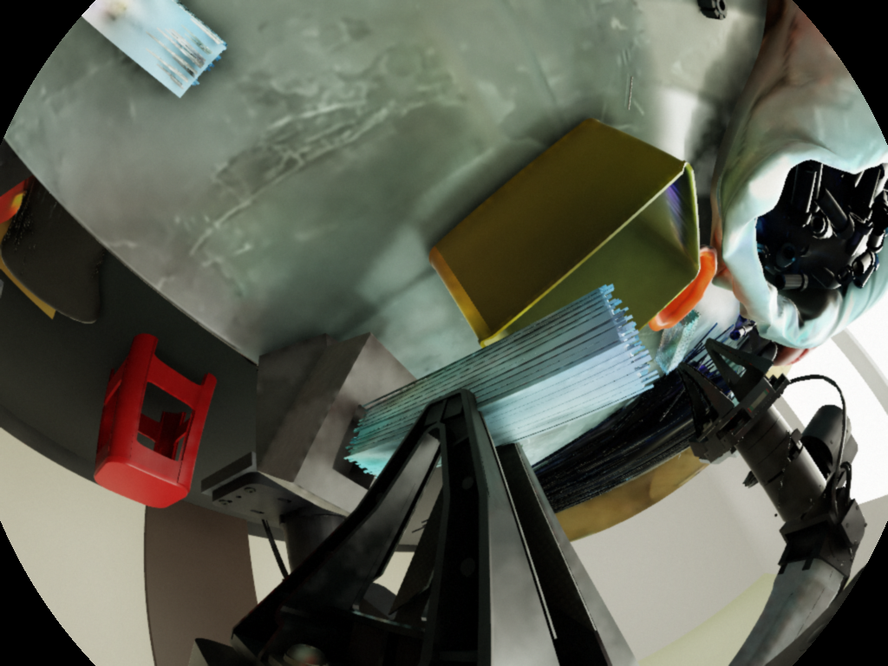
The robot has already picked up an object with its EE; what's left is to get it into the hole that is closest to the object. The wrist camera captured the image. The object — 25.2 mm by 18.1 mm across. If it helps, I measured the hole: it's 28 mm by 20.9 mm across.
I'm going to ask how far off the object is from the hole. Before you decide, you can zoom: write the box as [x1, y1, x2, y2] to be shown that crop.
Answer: [290, 270, 610, 590]
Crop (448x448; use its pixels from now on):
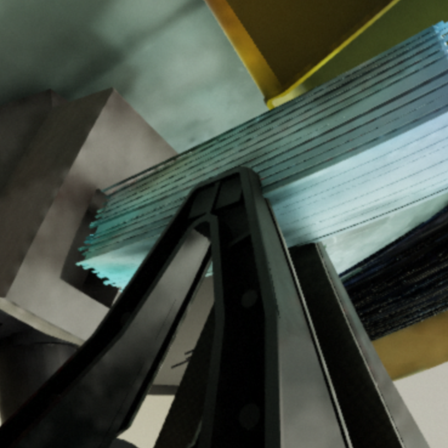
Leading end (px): (110, 242)
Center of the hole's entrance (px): (103, 249)
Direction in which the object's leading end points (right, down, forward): [-0.75, 0.44, 0.49]
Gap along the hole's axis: 4.1 mm
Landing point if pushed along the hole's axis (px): (101, 242)

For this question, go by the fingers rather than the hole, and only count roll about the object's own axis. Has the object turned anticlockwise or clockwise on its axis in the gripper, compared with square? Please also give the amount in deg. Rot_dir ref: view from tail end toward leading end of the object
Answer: Clockwise, 6°

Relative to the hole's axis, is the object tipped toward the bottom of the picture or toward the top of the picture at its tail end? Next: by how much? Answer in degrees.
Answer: Up, 14°

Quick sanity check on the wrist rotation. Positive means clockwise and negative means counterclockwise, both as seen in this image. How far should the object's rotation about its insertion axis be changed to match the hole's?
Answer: -5°

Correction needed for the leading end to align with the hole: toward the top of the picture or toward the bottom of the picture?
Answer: Down

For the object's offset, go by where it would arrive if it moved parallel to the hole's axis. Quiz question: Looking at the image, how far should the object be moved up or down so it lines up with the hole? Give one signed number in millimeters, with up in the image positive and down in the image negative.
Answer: -2.0 mm
